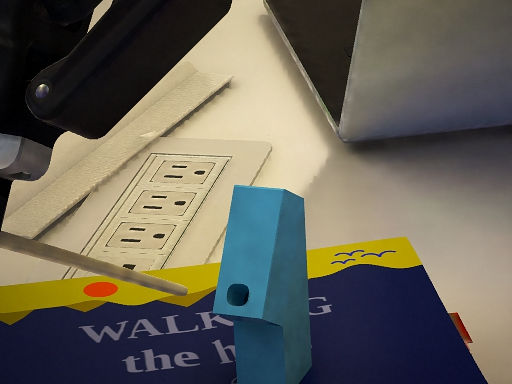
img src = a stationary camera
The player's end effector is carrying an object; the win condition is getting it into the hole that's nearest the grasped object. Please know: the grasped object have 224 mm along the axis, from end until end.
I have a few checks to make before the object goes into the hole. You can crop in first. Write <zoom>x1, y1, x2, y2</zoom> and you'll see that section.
<zoom>140, 234, 290, 384</zoom>
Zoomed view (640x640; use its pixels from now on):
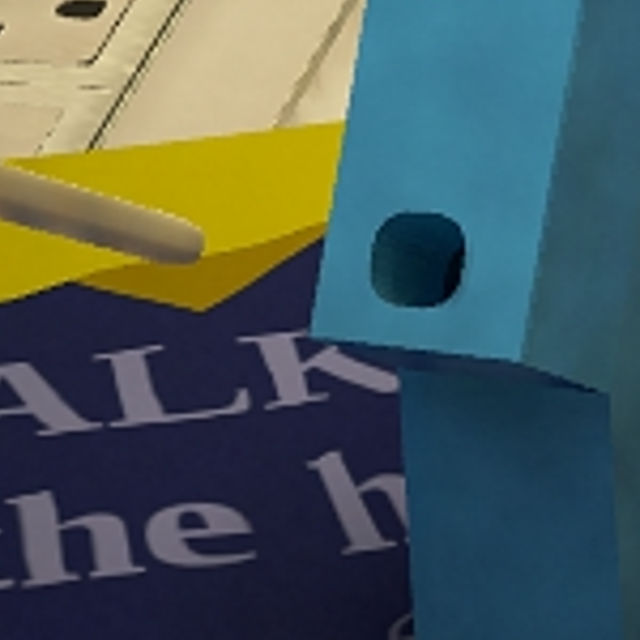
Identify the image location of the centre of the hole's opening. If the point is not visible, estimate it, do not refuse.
[417, 259]
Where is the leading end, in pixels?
[187, 245]
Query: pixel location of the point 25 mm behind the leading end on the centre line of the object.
[29, 200]
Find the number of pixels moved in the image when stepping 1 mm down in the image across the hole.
12.3
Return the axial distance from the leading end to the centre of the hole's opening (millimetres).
26.1 mm
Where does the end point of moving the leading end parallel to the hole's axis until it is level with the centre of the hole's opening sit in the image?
[338, 297]
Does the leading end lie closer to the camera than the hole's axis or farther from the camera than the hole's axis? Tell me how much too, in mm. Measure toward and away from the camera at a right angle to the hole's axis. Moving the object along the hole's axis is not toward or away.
farther, 5.7 mm
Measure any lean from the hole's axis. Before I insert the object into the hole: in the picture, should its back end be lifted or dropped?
Lifted
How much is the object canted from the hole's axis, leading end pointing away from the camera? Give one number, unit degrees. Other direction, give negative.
0
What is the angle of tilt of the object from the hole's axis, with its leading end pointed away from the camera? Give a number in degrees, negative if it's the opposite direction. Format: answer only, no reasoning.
0
